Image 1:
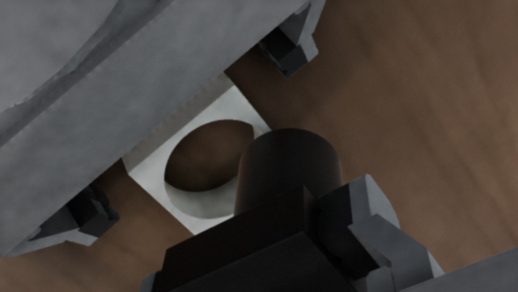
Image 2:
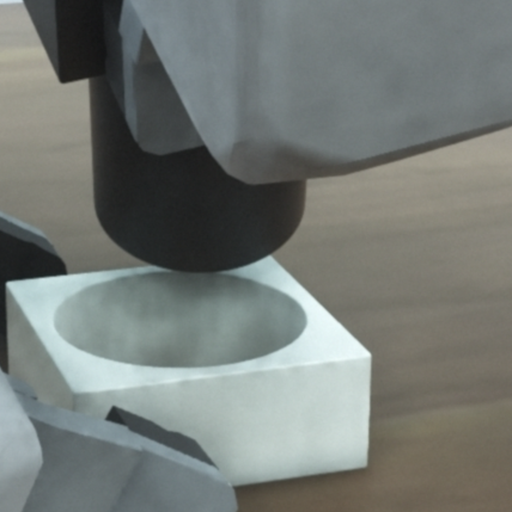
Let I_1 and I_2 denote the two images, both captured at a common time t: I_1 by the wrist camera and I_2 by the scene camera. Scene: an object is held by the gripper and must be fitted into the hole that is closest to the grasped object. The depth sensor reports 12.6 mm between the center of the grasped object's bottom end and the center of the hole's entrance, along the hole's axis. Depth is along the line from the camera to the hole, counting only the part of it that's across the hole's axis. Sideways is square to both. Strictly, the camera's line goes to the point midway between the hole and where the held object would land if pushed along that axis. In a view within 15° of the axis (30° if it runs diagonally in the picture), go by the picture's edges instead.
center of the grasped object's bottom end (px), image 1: (289, 169)
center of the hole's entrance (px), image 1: (220, 171)
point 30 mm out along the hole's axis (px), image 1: (249, 217)
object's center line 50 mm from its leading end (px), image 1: (289, 278)
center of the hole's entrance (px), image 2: (179, 316)
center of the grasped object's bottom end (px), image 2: (199, 199)
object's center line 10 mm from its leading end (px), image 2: (200, 156)
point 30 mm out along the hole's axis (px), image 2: (179, 139)
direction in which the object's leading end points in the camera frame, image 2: [0.01, 0.71, 0.70]
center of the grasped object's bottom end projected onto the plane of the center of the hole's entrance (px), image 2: (199, 268)
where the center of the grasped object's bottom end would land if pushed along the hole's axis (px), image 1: (276, 152)
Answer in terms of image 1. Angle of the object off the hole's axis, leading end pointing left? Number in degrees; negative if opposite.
-24.1
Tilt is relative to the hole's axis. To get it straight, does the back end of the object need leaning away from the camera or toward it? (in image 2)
Away from the camera
